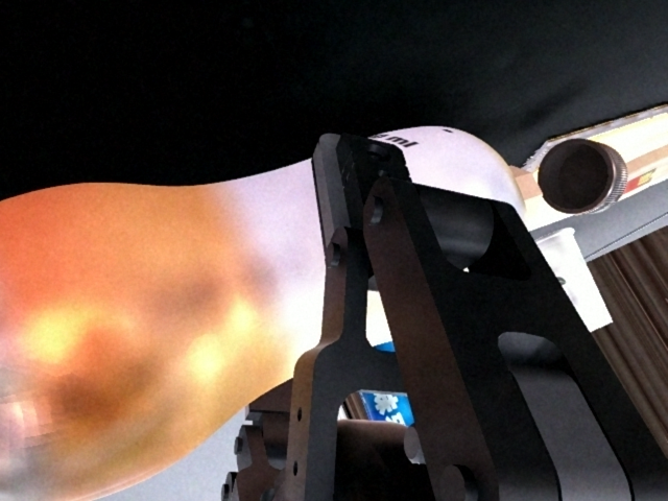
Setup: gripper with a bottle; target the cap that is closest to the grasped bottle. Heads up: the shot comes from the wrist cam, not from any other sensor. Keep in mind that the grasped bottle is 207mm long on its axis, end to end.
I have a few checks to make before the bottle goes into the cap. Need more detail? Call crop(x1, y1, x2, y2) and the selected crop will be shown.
crop(380, 40, 660, 320)
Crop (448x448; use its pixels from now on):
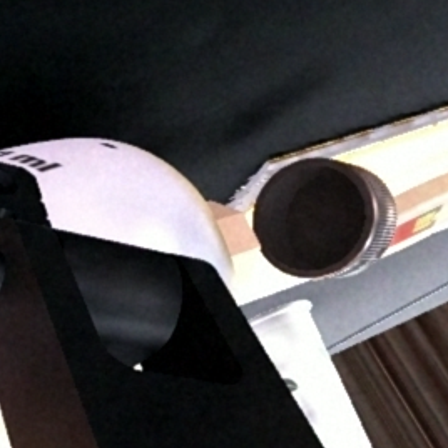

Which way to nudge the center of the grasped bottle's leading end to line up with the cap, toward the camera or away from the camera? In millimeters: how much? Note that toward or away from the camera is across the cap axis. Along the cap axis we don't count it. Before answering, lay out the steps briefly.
Leading end at [216, 248], cap at [310, 218]
Gap along the axis ≈ 11.2 mm
Pushed straight in, it lands at [235, 249]
Its miss has a component of 69.7 px away from the camera
Scale that way ≈ 3.73 px/mm
Offset = 69.7 / 3.73 = 18.7 mm
Answer: toward, 18.7 mm

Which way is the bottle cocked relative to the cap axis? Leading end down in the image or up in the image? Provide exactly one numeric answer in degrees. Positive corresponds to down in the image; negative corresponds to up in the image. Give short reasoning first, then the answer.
Leading end at [216, 248]
10 mm back along its center line: [194, 255]
If it were straight, that would be at [197, 247]
The difference has a component of 8.2 px down in the image
At about 3.97 px/mm, that's 8.2 / 3.97 = 2.1 mm
Its back end leans asin(2.1 / 10) = 12° that way, so its leading end points up in the image
Answer: -12

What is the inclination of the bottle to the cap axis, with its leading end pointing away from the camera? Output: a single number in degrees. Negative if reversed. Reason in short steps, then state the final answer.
Leading end at [216, 248]
10 mm back along its center line: [194, 255]
If it were straight, that would be at [197, 247]
The difference has a component of 2.6 px away from the camera
At about 3.64 px/mm, that's 2.6 / 3.64 = 0.7 mm
Its back end leans asin(0.7 / 10) = 4° that way, so its leading end points toward the camera
Answer: -4
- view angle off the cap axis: 21°
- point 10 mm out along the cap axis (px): [294, 216]
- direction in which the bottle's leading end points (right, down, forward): [0.75, -0.23, 0.62]
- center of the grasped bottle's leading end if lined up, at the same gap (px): [292, 216]
